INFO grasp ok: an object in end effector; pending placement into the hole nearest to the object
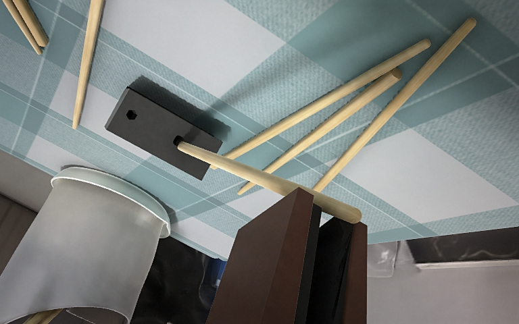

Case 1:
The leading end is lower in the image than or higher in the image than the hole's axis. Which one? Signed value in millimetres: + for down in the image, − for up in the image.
+3

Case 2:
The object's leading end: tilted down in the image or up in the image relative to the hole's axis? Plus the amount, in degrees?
Down, 2 degrees

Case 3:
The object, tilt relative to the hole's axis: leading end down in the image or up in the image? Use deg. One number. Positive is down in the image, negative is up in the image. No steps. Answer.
+2

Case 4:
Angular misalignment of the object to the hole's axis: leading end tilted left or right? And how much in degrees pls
Left, 1 degree

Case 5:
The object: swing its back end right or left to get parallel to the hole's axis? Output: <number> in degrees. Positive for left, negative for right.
+1
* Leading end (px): (182, 146)
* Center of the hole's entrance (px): (179, 141)
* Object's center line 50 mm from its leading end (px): (201, 154)
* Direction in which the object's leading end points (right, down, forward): [-0.31, -0.10, 0.95]

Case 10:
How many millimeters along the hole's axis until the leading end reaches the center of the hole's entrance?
Unclear when looking along the axis: roughly 0 to 29 mm. A side view would settle it.
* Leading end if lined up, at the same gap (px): (180, 141)
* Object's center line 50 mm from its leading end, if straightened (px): (200, 156)
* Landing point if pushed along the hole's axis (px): (181, 146)
